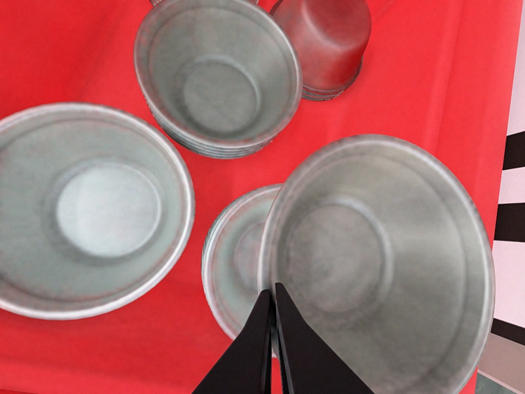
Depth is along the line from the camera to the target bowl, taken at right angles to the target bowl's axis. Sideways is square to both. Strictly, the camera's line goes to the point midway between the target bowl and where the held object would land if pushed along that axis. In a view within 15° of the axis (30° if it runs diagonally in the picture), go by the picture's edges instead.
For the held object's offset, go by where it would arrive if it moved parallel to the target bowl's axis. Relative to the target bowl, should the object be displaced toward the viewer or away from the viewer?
Toward the viewer
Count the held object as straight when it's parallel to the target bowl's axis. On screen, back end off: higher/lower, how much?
Higher, 2°
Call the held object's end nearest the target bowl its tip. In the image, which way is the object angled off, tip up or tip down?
Tip down
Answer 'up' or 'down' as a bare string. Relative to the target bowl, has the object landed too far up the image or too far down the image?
up
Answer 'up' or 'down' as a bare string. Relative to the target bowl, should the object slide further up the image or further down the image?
down
